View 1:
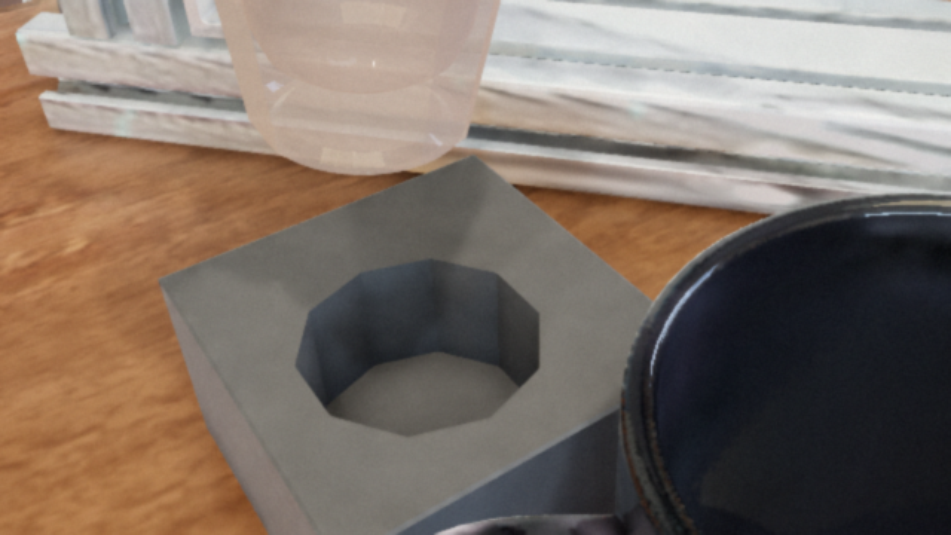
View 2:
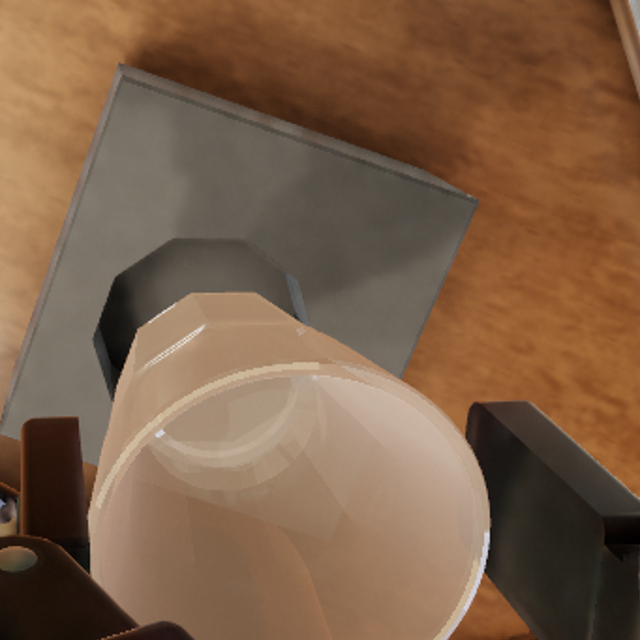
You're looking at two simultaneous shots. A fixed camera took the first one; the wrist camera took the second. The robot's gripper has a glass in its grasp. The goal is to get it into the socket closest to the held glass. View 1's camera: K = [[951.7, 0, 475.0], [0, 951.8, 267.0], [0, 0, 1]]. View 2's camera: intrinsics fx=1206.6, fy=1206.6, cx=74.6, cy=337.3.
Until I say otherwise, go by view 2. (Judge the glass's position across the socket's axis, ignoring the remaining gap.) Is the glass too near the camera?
Yes
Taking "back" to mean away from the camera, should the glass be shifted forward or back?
back
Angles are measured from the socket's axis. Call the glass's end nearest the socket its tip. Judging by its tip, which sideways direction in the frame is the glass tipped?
Left
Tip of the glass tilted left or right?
Left
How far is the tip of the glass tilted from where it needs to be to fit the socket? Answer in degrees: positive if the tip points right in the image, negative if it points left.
-3°
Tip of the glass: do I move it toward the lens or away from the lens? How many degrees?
Away from the lens, 5°
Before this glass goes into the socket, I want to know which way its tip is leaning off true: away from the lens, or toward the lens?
Toward the lens
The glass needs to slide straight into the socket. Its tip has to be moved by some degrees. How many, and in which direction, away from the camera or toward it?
5 degrees, away from the camera.
